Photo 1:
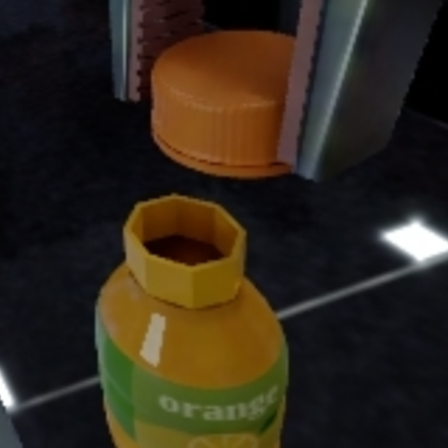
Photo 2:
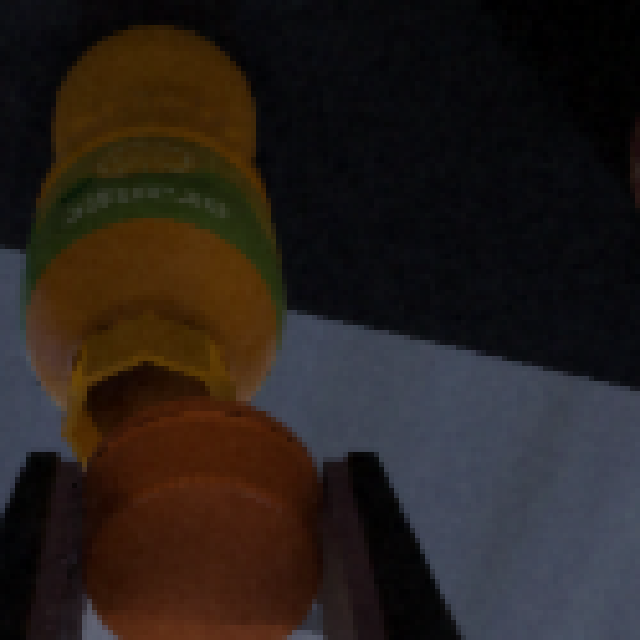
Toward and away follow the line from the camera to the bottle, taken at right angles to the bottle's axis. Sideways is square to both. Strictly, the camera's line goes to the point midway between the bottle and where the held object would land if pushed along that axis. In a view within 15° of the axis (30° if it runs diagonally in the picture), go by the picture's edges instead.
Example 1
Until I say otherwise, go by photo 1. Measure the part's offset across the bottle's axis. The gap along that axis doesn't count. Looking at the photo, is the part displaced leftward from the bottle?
No
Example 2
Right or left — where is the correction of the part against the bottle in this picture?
Left
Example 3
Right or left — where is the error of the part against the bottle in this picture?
Right
